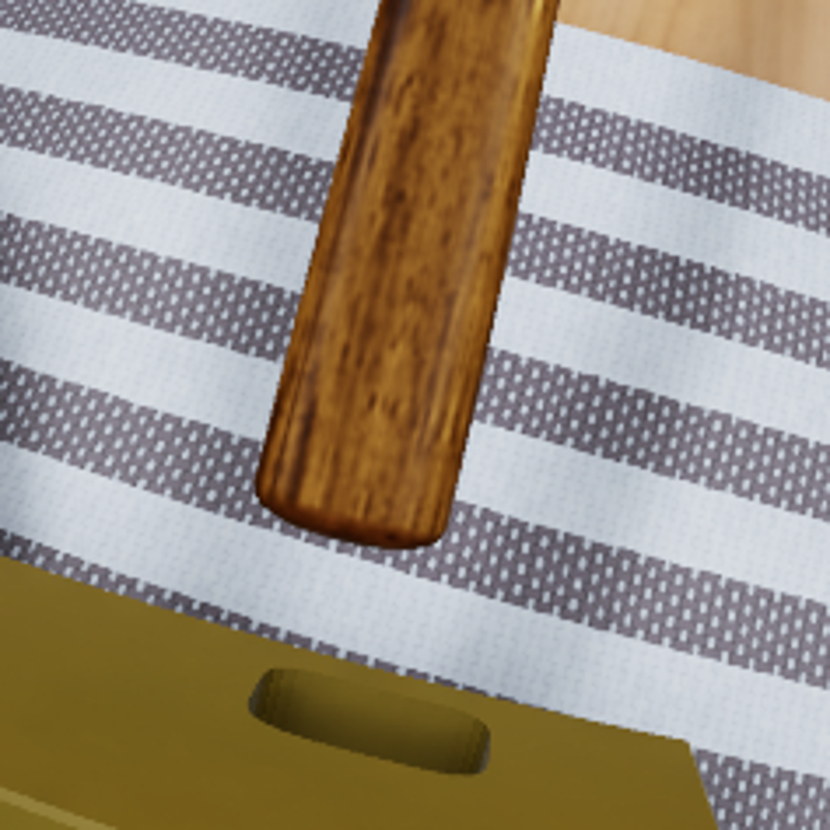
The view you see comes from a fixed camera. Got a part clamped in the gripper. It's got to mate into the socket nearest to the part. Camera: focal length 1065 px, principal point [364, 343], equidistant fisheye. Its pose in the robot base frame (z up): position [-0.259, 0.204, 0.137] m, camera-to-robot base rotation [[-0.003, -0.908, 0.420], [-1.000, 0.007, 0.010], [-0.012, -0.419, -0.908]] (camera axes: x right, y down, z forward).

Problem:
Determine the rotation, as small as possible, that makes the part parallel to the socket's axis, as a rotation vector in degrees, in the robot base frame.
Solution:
[-1, -7, -1]
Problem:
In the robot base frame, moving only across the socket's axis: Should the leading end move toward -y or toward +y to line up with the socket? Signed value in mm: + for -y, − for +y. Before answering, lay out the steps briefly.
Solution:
Move to the right ≈ 5.9 mm, along [-0.24, -0.97, -0.06]
Move away from the viewer ≈ -9.0 mm, along [0.51, -0.07, -0.86]
y: 5.9 × -0.97 + -9.0 × -0.07 = -5.1 mm
Final answer: 5.1
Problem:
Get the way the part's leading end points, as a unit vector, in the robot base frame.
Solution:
[-0.88, 0.24, -0.40]
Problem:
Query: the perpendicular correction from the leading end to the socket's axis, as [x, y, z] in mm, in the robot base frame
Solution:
[-6.0, -5.1, 7.4]
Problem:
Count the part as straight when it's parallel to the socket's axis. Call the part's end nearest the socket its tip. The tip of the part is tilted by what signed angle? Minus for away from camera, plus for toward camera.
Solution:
+7°
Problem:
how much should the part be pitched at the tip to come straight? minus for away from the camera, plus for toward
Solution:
-7°
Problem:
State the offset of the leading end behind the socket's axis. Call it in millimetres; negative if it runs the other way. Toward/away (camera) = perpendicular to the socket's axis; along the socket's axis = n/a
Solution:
9.0
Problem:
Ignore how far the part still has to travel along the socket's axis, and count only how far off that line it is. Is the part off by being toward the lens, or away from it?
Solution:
Away from the lens, 9.0 mm.
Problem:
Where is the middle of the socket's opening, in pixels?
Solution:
[372, 719]
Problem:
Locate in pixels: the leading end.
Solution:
[343, 540]
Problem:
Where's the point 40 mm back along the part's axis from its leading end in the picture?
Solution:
[449, 88]
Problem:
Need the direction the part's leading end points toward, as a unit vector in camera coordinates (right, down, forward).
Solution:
[-0.23, 0.97, 0.00]
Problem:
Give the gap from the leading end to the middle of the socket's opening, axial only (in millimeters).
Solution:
11.5 mm
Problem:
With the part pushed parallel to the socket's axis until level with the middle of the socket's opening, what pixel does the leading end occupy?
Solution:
[314, 659]
